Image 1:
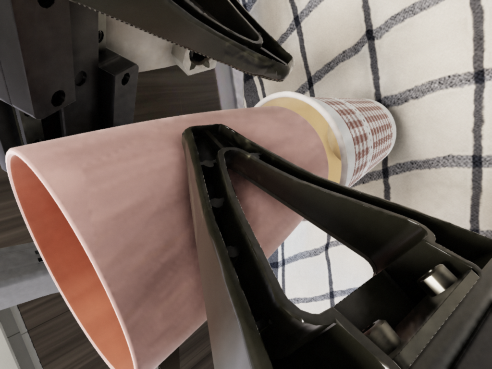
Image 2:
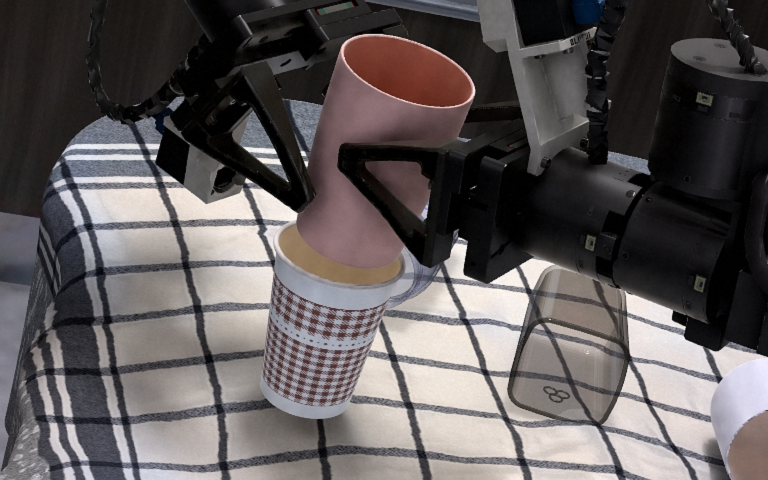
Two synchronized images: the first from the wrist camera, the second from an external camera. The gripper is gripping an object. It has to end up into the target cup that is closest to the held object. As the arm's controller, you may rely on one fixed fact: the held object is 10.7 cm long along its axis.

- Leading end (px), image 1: [279, 161]
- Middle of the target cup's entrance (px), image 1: [284, 160]
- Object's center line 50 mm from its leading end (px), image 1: [210, 196]
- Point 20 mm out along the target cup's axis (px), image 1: [260, 169]
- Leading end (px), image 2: [347, 238]
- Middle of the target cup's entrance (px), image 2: [340, 250]
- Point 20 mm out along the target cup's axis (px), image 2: [348, 218]
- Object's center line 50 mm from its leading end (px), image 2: [375, 161]
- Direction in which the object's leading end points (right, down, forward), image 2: [-0.30, 0.81, 0.50]
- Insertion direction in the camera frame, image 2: [-0.22, 0.86, 0.46]
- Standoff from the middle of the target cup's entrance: 7.5 mm
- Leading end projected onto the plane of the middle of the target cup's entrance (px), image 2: [344, 250]
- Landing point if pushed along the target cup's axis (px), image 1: [287, 158]

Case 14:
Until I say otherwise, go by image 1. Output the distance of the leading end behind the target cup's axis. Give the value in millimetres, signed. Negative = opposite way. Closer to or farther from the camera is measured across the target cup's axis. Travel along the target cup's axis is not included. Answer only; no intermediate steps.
-2.7

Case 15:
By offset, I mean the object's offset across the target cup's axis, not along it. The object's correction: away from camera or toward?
Away from the camera.

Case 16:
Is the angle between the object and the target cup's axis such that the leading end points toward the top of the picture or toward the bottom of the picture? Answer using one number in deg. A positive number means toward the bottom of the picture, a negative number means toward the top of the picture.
-5

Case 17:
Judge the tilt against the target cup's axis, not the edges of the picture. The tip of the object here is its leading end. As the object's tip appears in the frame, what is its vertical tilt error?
Tip tilted up

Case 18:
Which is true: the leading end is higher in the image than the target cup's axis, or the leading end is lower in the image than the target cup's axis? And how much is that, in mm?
Higher, 0.5 mm

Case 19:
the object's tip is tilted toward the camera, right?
no
